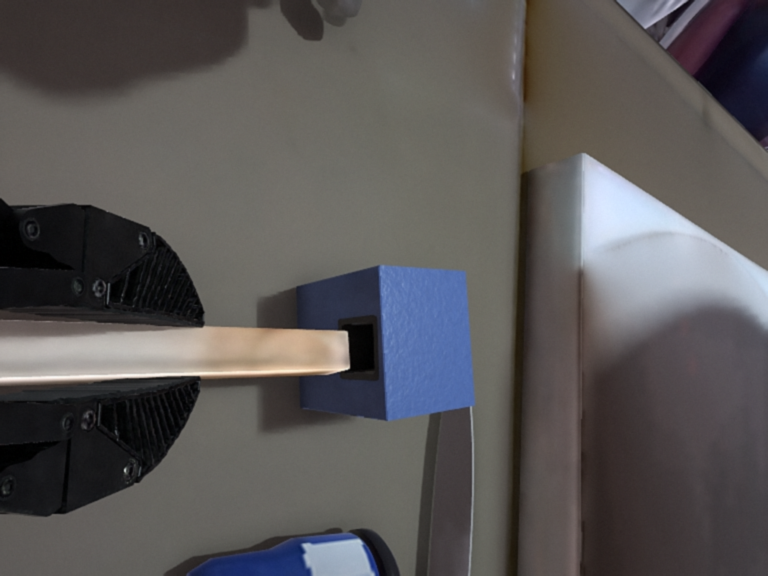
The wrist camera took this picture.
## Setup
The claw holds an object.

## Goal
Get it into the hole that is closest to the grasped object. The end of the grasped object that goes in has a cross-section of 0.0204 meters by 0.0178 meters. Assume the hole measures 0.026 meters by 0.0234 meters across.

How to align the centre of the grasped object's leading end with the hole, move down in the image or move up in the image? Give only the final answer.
up

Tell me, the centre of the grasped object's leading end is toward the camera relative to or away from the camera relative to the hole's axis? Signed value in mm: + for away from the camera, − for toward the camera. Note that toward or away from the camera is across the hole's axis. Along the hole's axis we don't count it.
+6.5

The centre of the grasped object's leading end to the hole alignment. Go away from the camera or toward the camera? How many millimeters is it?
6.5 mm toward

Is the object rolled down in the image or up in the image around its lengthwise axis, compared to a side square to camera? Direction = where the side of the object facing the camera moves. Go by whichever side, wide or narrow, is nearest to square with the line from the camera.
up

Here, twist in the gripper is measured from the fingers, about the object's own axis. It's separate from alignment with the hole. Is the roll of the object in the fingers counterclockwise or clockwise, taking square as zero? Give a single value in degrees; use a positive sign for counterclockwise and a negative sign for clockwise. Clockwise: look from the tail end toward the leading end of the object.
+10

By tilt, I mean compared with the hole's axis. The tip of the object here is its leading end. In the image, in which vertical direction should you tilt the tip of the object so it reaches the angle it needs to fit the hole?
Up

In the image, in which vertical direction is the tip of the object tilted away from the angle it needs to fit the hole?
Down

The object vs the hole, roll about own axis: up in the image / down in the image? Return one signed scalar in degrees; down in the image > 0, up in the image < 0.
-9

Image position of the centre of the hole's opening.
[357, 348]

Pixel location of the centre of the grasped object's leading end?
[338, 353]

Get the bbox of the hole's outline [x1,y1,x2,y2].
[341, 321, 375, 374]

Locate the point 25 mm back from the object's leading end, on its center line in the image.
[290, 352]

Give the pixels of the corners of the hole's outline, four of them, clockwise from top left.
[341, 324], [372, 321], [375, 374], [343, 373]

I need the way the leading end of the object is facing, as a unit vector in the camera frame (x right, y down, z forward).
[0.79, 0.08, 0.61]

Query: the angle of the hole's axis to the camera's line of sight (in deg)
55

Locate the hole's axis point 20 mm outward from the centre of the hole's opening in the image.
[320, 350]

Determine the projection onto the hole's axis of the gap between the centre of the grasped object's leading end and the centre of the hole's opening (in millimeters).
6.3

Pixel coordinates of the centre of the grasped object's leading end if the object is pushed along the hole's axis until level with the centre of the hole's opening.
[349, 352]

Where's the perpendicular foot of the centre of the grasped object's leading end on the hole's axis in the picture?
[346, 348]

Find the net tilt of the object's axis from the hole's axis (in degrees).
3
